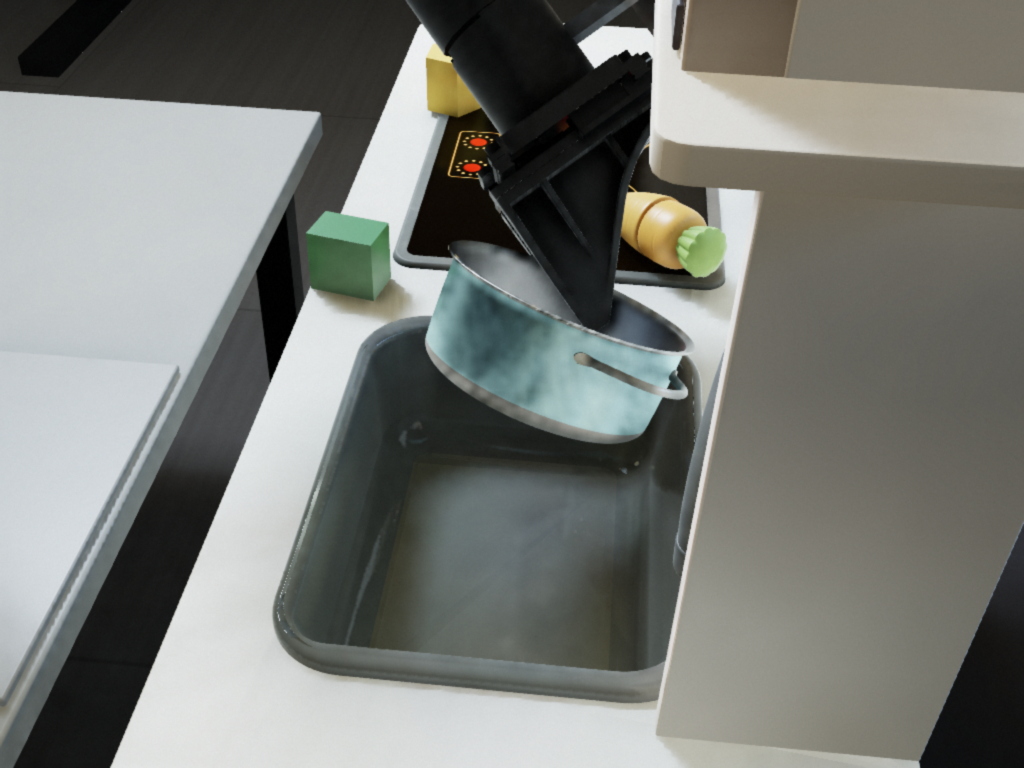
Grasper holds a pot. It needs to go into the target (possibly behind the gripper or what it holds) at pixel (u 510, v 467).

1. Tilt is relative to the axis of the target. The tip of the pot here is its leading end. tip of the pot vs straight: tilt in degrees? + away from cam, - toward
-22°

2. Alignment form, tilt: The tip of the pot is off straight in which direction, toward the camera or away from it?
The tip is off straight by 22° toward the camera.

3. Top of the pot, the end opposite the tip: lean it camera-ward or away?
Camera-ward

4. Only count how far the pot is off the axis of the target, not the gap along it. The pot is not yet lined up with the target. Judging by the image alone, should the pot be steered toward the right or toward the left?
Toward the left

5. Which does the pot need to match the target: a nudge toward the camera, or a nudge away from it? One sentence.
It needs a nudge toward the camera.

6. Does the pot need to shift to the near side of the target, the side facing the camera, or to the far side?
near

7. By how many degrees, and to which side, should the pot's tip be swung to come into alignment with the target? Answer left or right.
20 degrees, right

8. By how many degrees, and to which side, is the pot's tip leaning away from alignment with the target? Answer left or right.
20 degrees, left
